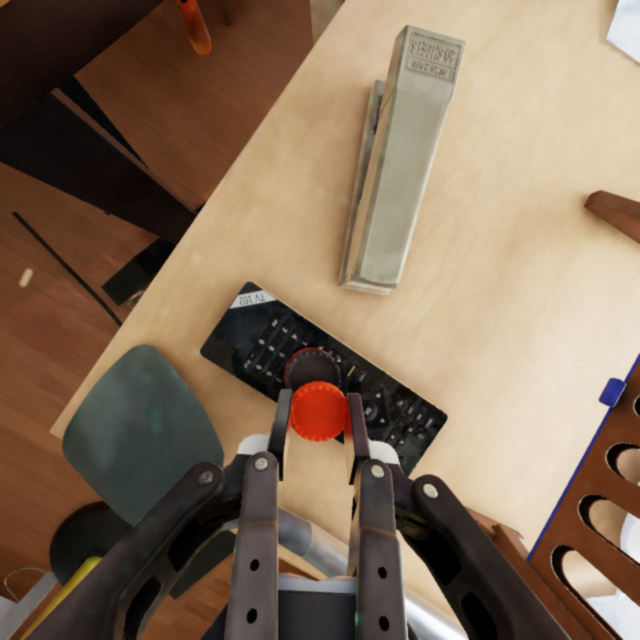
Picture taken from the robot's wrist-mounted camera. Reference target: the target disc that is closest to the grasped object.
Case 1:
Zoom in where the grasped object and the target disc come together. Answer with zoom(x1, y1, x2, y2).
zoom(240, 320, 430, 510)
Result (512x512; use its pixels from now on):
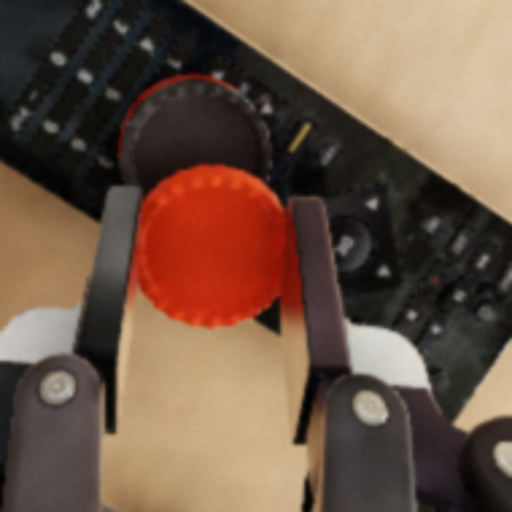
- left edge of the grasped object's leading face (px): [134, 252]
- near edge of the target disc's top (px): [181, 84]
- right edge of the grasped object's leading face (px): [288, 224]
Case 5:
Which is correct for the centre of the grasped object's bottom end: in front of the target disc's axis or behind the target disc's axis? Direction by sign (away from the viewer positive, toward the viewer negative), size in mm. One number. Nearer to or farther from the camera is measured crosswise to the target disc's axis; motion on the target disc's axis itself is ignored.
15.8
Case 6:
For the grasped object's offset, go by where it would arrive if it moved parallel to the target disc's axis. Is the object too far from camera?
Yes
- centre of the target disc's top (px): [196, 159]
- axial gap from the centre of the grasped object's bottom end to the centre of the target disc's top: 4.9 mm
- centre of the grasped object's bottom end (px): [211, 238]
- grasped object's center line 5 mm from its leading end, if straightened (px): [213, 248]
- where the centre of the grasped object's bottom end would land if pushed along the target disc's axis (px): [209, 229]
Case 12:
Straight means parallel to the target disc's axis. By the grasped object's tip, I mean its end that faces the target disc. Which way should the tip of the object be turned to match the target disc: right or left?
Left
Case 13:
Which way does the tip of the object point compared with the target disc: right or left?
Right
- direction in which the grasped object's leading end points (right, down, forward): [-0.01, -0.14, 0.99]
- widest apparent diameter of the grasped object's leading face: 157 px
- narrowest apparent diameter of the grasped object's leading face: 147 px
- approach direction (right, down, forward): [-0.09, -0.07, 0.99]
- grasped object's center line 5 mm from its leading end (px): [211, 250]
